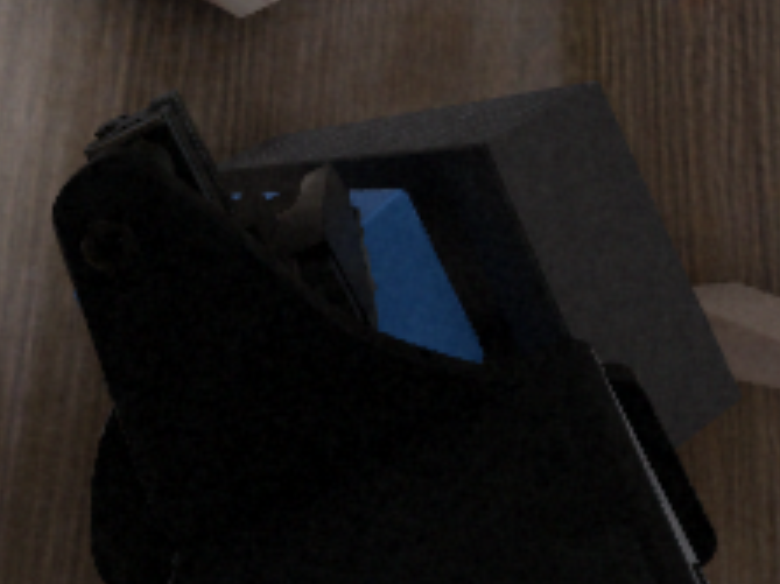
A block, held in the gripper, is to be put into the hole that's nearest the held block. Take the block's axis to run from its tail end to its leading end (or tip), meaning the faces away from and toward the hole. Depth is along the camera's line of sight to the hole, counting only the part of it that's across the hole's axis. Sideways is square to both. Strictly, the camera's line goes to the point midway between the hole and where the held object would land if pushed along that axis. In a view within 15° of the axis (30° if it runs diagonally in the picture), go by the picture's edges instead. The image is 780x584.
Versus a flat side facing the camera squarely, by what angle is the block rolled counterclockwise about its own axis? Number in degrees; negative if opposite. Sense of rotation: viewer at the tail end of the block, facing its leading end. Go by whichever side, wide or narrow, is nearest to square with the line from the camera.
-23
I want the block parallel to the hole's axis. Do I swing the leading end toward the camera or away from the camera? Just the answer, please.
toward
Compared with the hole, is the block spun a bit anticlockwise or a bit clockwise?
clockwise
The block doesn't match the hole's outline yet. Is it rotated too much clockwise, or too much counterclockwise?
It's rotated too much clockwise.
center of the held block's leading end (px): [327, 266]
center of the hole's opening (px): [406, 285]
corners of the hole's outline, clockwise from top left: [306, 198], [451, 195], [541, 401], [372, 355]
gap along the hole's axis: 11.9 mm
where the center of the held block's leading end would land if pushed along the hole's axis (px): [385, 233]
